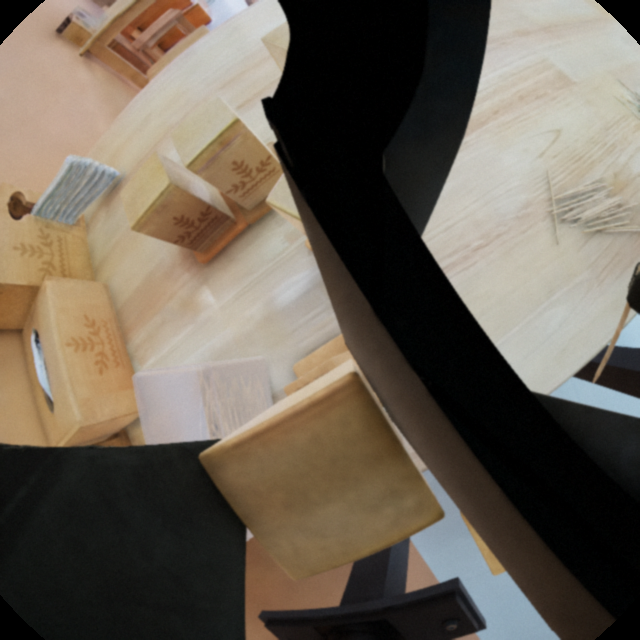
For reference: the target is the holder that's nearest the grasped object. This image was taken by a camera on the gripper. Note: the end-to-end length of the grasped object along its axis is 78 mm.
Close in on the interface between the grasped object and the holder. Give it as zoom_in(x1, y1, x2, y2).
zoom_in(170, 320, 430, 580)
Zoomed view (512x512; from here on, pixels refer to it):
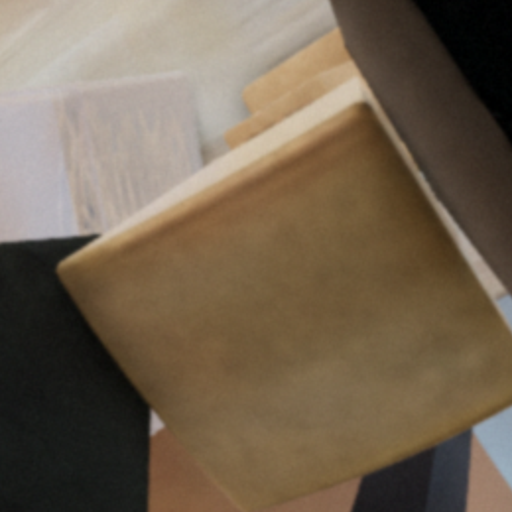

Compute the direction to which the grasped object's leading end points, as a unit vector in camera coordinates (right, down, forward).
[0.10, 0.10, 0.99]

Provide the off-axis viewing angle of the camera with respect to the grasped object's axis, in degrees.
14°

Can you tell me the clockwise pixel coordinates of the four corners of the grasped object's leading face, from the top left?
x=209, y=163, x=358, y=73, x=449, y=220, x=301, y=303

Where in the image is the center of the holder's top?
x=299, y=157

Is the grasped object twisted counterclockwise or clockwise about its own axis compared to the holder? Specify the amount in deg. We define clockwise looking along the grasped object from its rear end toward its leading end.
0°

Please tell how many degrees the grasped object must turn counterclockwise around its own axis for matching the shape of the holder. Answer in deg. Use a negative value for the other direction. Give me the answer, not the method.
0

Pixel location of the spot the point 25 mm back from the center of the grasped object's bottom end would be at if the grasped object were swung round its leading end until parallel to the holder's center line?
x=299, y=231

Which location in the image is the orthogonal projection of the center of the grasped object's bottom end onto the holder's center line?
x=293, y=163

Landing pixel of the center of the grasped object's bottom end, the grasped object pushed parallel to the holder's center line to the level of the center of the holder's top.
x=334, y=188

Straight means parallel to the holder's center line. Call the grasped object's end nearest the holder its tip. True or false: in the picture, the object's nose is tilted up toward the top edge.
False

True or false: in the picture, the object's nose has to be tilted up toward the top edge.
True

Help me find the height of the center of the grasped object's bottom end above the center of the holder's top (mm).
5 mm

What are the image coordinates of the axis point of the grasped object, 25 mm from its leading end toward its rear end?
x=323, y=223

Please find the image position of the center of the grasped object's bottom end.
x=329, y=194

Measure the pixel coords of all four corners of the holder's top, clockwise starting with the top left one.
x=219, y=134, x=318, y=72, x=385, y=180, x=281, y=235

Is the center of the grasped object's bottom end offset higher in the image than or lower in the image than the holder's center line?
lower
